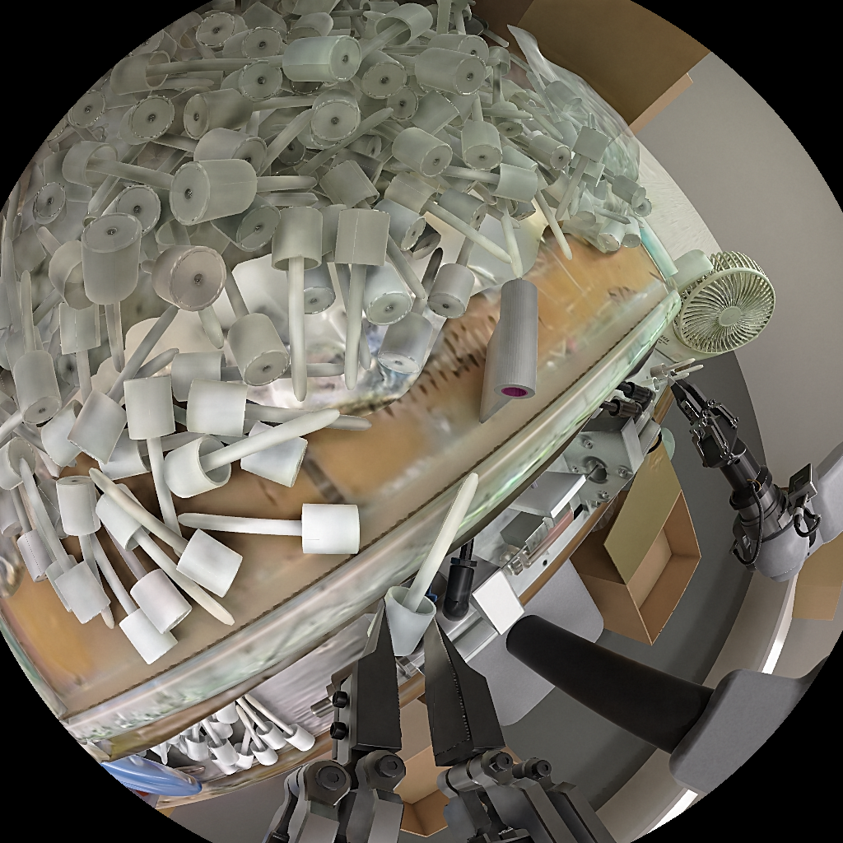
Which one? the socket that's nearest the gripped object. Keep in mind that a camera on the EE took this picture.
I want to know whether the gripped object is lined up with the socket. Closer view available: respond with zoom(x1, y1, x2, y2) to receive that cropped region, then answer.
zoom(370, 340, 580, 550)
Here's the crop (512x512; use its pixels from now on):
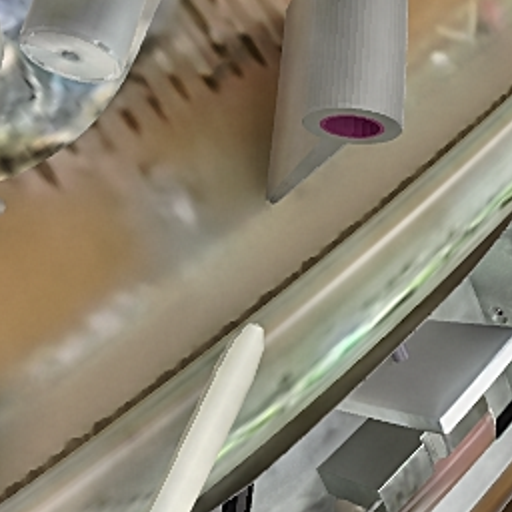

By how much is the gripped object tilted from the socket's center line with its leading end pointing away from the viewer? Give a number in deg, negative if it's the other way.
-5

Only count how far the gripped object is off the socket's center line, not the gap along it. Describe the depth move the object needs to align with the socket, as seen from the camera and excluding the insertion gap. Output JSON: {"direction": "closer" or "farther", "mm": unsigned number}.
{"direction": "closer", "mm": 8.3}

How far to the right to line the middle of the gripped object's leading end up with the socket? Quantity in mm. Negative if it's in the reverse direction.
+10.3

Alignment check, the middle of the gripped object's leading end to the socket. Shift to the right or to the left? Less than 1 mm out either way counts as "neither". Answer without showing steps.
right

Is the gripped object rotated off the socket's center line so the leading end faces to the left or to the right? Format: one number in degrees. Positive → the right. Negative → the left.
+17

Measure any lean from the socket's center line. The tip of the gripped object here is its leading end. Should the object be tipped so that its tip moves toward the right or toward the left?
Its tip should move toward the left.

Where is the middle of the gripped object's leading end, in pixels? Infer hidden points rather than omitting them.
[257, 323]

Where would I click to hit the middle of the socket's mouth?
[352, 127]

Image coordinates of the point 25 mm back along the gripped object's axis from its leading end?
[183, 479]

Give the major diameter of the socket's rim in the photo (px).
56 px

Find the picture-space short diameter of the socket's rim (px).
20 px

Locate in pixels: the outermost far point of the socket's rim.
[349, 136]

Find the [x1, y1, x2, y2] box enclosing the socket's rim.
[324, 116, 379, 136]

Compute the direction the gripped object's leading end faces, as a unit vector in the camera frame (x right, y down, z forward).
[0.42, -0.91, 0.08]

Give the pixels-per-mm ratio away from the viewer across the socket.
2.5

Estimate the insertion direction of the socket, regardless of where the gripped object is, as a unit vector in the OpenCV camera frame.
[0.16, -0.96, 0.23]

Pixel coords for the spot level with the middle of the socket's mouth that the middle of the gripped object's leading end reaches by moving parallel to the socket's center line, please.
[280, 138]

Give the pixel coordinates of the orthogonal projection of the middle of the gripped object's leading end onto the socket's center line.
[331, 326]
